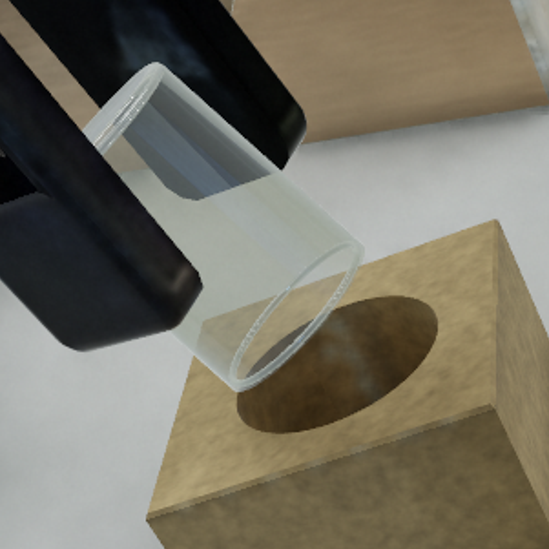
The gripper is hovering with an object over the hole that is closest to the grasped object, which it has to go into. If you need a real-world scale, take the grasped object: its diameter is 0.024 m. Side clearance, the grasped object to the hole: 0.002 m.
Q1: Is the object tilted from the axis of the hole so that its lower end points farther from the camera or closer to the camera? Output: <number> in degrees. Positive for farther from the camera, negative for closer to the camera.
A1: -10

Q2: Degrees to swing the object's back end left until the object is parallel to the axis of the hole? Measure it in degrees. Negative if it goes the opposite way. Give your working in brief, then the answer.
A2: Lower end at [296, 316]
30 mm back along its center line: [105, 145]
If it were straight, that would be at [179, 100]
The difference has a component of 88.9 px left
At about 8.8 px/mm, that's 88.9 / 8.8 = 10.1 mm
Its back end leans asin(10.1 / 30) = 20° that way, so its lower end points right
So: -20

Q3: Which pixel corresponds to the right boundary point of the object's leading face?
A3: [363, 244]

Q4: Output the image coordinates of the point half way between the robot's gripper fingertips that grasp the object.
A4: [197, 241]

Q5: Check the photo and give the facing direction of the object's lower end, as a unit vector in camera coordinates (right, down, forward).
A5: [0.69, 0.60, 0.42]

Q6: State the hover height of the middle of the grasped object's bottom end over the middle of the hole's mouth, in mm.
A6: 8.1

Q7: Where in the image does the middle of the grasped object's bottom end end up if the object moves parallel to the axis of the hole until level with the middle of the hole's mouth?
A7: [325, 368]

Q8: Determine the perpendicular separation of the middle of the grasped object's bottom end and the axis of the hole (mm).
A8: 1.6
